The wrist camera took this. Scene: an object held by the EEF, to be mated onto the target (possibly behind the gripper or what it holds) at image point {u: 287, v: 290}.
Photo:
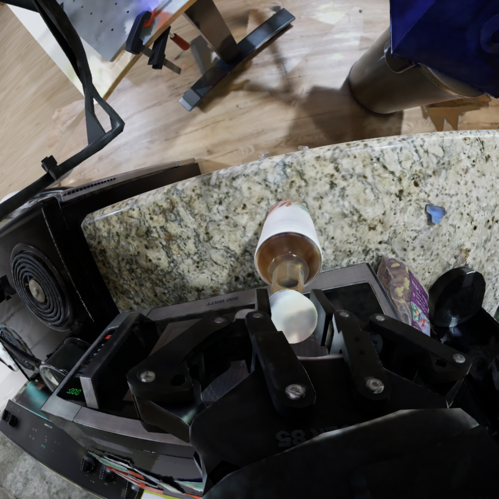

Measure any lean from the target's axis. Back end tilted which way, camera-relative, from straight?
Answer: Toward the camera.

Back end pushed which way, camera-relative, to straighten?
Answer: Away from the camera.

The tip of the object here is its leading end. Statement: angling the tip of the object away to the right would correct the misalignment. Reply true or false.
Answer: true

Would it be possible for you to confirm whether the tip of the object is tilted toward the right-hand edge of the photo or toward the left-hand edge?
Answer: It is tilted toward the left-hand edge.
